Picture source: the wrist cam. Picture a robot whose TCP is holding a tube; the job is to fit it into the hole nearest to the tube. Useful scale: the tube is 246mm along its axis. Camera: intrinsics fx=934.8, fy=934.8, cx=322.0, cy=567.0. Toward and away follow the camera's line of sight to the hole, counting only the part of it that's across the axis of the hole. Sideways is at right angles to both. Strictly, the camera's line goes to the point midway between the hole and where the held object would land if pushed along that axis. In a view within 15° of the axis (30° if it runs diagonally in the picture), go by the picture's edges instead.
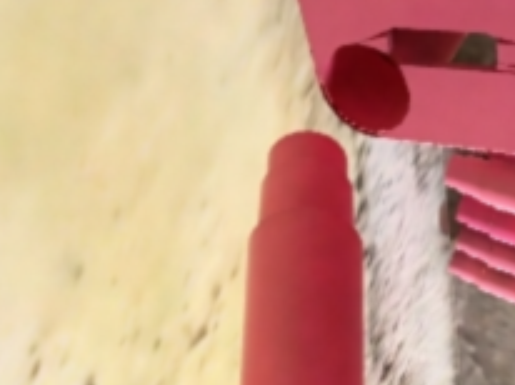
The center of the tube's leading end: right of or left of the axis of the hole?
left

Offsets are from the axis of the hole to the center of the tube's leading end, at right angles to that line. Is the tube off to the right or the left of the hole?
It's off to the left.

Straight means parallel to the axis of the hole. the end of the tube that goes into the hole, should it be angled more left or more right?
right

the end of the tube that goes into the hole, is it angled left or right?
left

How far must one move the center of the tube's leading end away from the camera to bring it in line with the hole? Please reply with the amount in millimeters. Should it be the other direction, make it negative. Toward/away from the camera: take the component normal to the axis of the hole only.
-6.7
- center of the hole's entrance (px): (366, 88)
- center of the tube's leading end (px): (307, 163)
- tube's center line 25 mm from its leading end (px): (305, 252)
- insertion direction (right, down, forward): [0.44, -0.82, 0.37]
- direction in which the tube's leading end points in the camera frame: [0.01, -0.92, 0.39]
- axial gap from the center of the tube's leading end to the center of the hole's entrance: 21.2 mm
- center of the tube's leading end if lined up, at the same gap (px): (325, 150)
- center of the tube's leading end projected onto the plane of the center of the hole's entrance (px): (348, 103)
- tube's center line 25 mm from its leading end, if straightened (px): (254, 240)
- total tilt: 25.6°
